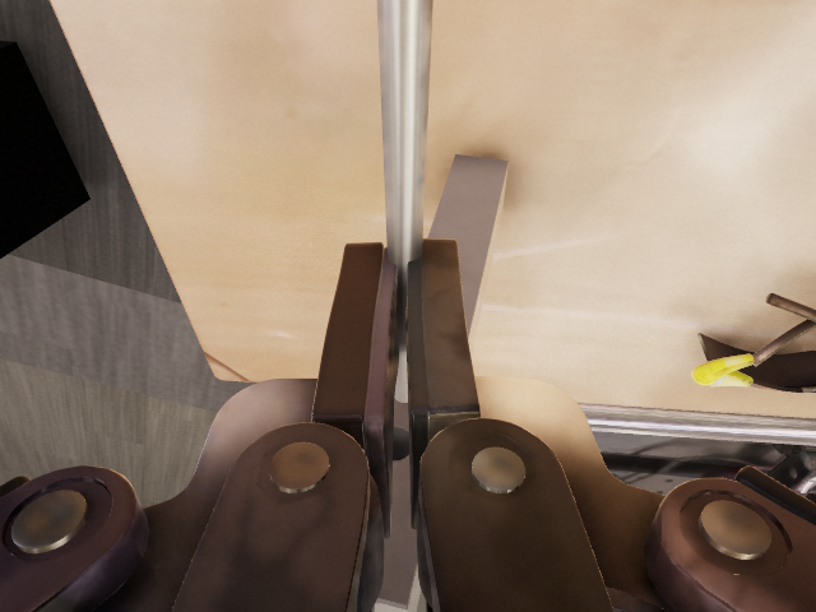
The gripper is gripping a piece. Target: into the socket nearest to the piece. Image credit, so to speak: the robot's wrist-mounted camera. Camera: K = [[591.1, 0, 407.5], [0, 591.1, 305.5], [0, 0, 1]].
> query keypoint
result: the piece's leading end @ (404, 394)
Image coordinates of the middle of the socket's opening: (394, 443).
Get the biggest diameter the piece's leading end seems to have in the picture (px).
23
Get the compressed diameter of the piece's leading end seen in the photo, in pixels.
20
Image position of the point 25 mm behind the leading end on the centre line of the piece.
(401, 317)
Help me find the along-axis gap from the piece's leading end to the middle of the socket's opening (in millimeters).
19.6
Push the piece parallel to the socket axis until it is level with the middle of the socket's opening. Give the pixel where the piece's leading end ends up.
(407, 442)
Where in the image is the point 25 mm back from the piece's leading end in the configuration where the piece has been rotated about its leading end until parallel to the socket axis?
(400, 309)
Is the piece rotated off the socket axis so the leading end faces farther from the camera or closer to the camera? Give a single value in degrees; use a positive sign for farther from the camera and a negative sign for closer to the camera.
+3
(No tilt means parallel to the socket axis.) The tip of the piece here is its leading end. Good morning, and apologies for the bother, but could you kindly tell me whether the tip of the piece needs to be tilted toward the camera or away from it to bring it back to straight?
Toward
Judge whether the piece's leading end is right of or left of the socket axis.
right
